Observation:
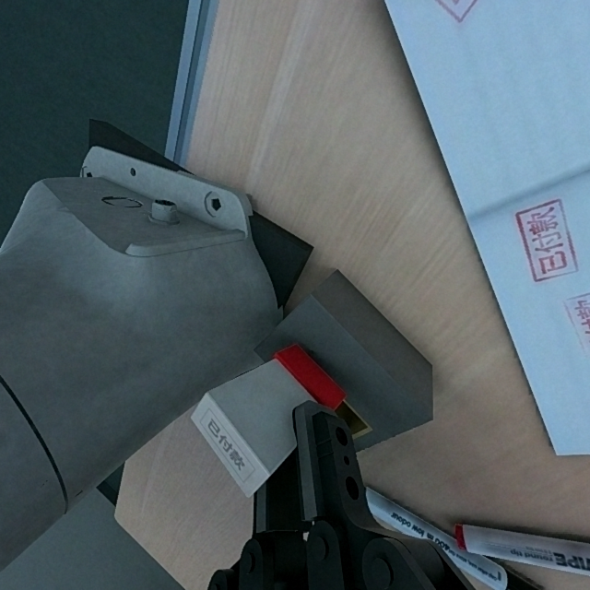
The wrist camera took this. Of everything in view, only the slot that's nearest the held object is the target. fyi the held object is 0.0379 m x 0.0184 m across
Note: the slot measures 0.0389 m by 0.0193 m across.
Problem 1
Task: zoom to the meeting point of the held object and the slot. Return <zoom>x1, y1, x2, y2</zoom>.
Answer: <zoom>160, 240, 490, 570</zoom>
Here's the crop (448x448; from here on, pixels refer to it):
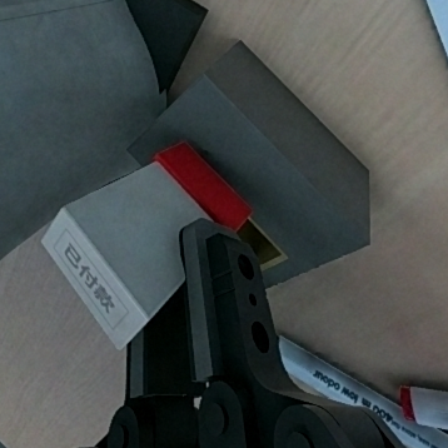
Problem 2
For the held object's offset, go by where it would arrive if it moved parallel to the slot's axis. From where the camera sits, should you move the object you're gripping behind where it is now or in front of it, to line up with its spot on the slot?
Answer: Behind
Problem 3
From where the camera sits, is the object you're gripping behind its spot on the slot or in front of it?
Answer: In front
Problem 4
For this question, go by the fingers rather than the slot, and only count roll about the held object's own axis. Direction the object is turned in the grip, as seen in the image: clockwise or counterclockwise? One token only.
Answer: counterclockwise
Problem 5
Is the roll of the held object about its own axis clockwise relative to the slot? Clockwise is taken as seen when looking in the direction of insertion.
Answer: No
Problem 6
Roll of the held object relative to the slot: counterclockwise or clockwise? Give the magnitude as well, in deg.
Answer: 11 deg counterclockwise
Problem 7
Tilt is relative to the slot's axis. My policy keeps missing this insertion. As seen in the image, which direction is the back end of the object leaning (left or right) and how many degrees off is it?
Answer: Left, 10 degrees
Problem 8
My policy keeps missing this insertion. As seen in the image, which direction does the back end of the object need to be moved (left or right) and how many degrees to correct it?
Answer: Right, 10 degrees
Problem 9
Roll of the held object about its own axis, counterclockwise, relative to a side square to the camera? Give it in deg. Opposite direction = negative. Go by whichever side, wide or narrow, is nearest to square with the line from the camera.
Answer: 11
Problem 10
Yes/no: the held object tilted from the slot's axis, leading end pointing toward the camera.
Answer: No
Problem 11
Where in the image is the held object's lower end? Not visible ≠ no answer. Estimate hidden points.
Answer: (205, 189)
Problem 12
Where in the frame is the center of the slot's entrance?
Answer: (235, 229)
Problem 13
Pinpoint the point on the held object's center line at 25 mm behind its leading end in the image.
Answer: (173, 213)
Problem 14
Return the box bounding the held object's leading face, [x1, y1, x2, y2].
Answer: [161, 140, 254, 240]
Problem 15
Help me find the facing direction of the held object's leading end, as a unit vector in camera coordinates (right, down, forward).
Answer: [0.49, -0.07, 0.87]
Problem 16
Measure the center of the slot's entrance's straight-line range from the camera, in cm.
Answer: 18.0 cm
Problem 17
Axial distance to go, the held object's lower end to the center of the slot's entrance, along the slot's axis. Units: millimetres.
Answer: 10.3 mm
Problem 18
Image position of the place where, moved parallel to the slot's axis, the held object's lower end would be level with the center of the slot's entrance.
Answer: (214, 174)
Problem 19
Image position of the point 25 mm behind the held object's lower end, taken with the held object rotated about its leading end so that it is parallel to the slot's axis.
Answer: (178, 232)
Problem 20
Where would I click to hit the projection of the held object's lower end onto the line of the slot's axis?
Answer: (227, 246)
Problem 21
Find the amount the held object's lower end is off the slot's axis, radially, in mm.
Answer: 27.9
